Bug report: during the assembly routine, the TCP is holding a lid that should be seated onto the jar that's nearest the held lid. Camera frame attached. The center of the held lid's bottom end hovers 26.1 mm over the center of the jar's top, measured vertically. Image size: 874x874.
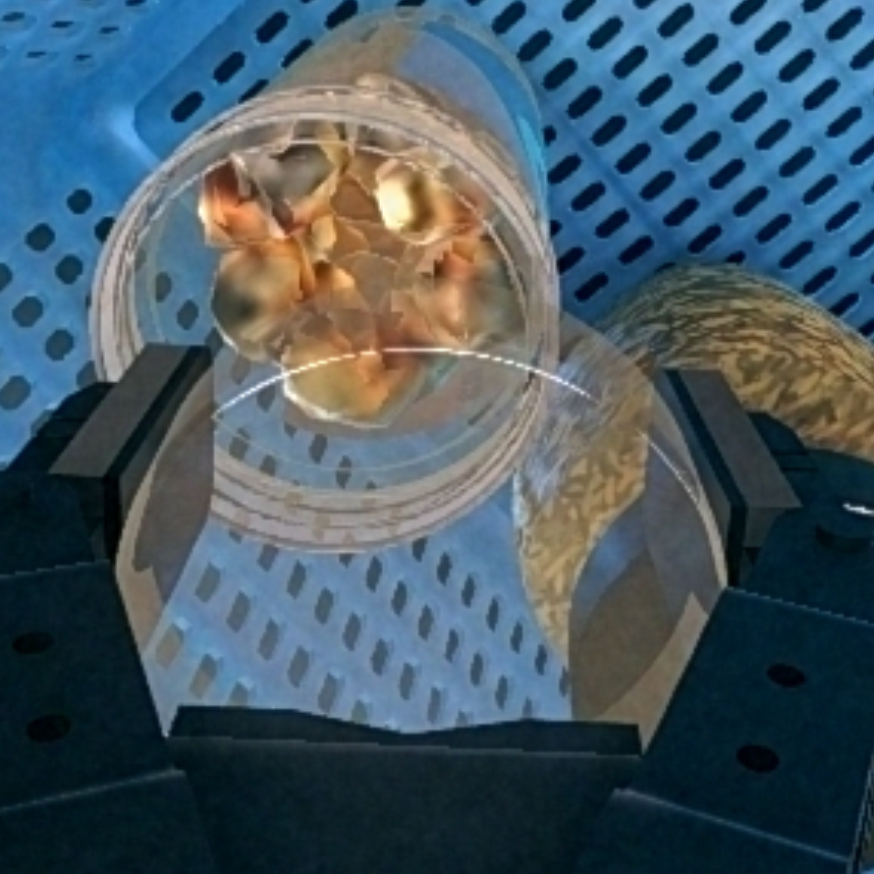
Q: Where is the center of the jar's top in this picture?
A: [322, 344]

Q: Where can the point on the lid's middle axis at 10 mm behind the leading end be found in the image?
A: [422, 593]

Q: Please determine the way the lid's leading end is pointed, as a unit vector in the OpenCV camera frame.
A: [-0.01, -0.30, 0.95]

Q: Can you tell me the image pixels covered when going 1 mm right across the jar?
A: 8.7

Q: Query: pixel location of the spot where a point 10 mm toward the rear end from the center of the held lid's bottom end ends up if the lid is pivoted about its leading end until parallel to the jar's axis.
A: [416, 593]

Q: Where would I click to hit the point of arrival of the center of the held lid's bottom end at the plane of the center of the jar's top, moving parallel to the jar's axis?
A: [442, 429]

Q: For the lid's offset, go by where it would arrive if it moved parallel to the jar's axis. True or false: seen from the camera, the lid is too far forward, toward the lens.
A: False

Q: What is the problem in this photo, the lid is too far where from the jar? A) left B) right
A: B

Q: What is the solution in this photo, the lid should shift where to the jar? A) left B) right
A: A
